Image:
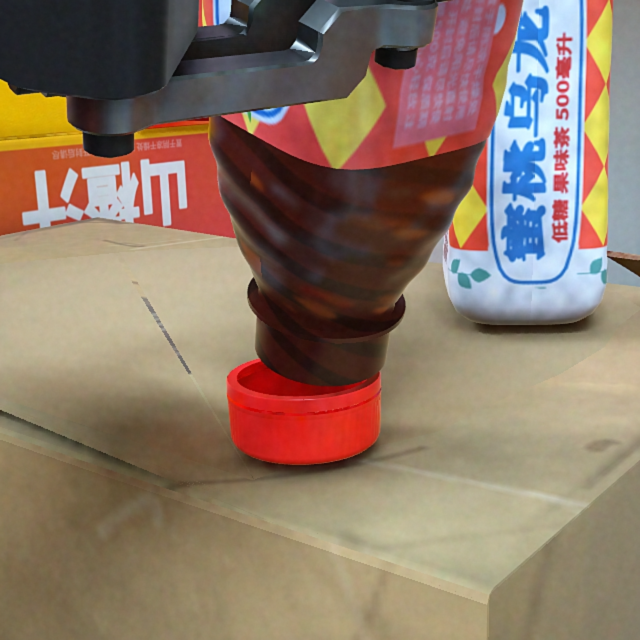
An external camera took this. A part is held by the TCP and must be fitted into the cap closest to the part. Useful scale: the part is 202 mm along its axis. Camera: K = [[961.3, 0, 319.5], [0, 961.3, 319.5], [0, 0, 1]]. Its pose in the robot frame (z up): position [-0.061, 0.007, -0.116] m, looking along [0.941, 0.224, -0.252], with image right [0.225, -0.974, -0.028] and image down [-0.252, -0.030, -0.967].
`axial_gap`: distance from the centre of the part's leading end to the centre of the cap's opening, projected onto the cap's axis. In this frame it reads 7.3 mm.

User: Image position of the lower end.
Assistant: (320, 347)
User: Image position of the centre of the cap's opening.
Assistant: (303, 374)
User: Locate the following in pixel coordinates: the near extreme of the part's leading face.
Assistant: (320, 386)
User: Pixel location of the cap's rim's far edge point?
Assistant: (303, 355)
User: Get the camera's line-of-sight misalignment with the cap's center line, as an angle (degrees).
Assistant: 72.2
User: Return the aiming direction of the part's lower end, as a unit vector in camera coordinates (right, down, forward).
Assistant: [-0.09, 0.85, 0.52]
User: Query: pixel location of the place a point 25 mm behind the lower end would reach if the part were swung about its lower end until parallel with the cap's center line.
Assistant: (318, 251)
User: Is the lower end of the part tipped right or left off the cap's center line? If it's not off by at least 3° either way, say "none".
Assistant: left
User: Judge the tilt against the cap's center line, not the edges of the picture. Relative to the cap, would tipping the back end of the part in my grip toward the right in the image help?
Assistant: No
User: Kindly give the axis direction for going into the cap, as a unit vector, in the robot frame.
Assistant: [0.00, 0.00, -1.00]
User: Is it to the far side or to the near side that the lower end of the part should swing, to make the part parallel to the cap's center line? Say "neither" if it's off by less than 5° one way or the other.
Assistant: near side
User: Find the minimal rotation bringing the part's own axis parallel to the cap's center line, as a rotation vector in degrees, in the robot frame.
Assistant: [-11, 15, 0]
